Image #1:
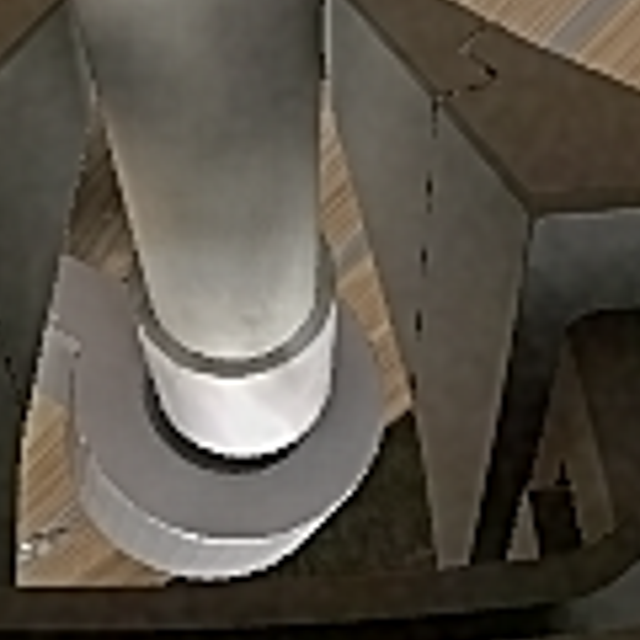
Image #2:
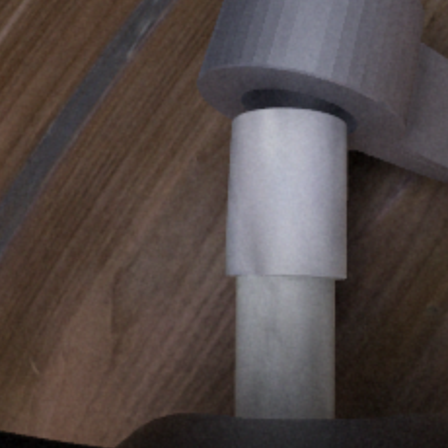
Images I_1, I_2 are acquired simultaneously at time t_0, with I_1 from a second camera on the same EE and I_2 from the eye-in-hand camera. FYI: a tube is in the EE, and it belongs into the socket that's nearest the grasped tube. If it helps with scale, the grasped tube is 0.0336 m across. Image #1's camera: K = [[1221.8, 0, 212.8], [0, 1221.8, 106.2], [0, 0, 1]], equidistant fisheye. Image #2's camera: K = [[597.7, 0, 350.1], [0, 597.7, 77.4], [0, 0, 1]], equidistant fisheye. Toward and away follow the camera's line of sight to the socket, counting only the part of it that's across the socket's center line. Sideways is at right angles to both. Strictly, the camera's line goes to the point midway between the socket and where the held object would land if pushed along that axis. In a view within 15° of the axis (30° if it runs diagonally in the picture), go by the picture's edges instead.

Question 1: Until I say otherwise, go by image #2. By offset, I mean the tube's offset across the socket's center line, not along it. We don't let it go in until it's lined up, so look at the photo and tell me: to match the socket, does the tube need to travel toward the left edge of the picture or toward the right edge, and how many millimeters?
Toward the right edge, 1.9 mm
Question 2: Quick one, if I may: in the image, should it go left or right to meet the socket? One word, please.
right
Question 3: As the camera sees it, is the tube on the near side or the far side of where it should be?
the far side
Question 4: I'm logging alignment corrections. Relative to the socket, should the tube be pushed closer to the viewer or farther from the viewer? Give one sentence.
It should be pushed closer to the viewer.
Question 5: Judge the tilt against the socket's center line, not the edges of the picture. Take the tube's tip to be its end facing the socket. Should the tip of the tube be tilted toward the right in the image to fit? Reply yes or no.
yes
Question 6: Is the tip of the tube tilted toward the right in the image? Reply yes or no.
no
